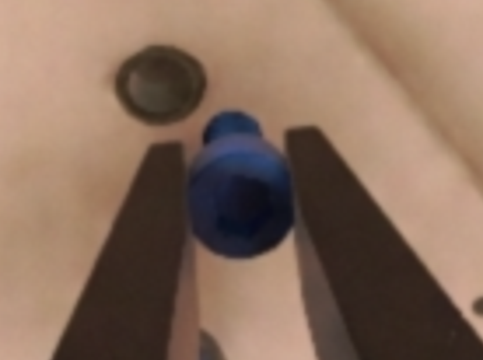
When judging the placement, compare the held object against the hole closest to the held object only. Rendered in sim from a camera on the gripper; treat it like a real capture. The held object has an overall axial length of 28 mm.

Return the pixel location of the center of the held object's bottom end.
[232, 138]

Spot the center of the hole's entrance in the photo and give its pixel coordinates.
[160, 86]

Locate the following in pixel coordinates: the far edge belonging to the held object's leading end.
[234, 167]

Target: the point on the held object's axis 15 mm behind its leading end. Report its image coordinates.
[237, 170]

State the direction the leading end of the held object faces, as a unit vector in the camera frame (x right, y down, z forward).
[-0.08, -0.10, 0.99]

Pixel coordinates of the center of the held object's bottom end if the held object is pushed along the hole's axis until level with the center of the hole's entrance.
[230, 126]

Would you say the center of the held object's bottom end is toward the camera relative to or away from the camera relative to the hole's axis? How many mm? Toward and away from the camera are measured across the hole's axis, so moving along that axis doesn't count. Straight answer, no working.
7 mm away

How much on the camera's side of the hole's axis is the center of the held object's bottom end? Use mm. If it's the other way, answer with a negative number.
-7

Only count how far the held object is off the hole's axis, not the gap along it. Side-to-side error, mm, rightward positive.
9 mm

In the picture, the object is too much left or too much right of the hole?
Too much right

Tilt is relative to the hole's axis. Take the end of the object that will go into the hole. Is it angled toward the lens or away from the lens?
Away from the lens

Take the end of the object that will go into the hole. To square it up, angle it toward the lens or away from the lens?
Toward the lens
